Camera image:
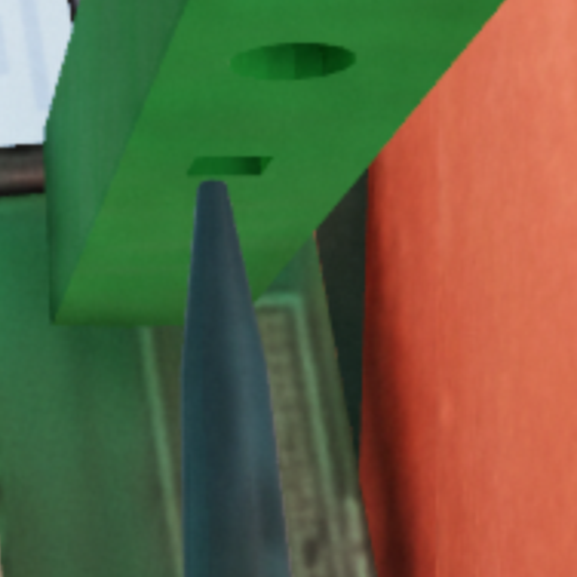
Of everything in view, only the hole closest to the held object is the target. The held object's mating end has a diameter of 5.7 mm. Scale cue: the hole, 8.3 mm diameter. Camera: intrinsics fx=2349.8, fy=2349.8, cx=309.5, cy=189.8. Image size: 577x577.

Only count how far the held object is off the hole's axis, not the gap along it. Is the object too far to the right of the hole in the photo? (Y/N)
N

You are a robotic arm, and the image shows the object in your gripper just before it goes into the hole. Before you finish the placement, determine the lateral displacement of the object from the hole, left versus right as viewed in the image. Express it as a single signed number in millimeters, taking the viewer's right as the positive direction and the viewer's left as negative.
-5.5 mm

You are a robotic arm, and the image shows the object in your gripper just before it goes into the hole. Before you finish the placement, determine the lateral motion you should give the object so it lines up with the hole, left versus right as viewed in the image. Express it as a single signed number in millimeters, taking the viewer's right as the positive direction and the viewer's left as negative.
+5.5 mm

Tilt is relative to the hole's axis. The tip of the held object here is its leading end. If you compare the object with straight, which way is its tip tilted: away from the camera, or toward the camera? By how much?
Away from the camera, 6.0 degrees

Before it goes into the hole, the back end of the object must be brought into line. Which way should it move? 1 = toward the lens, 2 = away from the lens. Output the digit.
2

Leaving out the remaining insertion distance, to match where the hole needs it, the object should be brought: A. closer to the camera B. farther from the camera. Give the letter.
A

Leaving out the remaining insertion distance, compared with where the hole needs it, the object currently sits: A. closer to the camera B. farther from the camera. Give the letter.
B

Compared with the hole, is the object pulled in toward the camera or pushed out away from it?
Pushed out
